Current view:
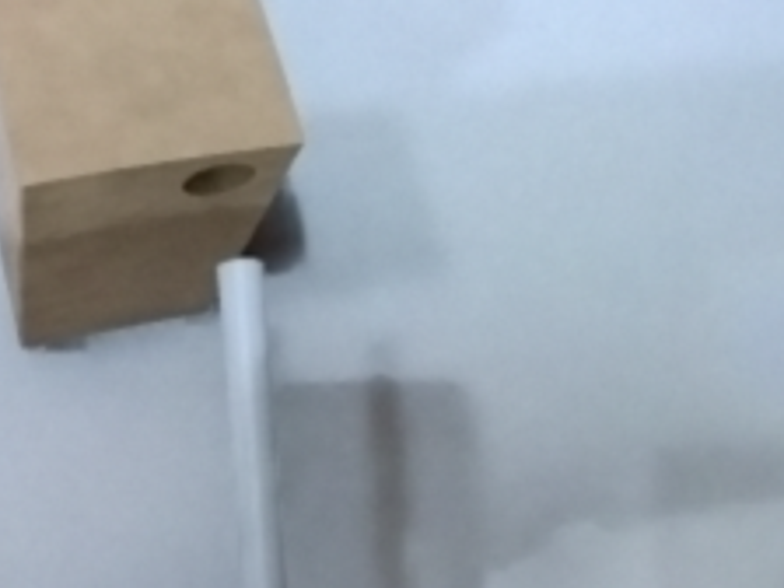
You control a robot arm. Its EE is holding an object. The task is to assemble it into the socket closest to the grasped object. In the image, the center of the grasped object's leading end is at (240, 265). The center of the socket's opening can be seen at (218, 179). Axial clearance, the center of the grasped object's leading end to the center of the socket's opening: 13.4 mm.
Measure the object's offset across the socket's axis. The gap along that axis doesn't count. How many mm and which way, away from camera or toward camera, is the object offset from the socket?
6.5 mm away from the camera.

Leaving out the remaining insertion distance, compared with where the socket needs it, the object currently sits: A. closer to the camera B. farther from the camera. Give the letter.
B

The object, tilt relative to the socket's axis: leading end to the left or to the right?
right

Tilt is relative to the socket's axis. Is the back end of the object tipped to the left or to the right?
left

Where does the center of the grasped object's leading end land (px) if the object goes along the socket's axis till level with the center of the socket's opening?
(220, 194)

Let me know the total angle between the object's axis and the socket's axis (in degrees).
11°
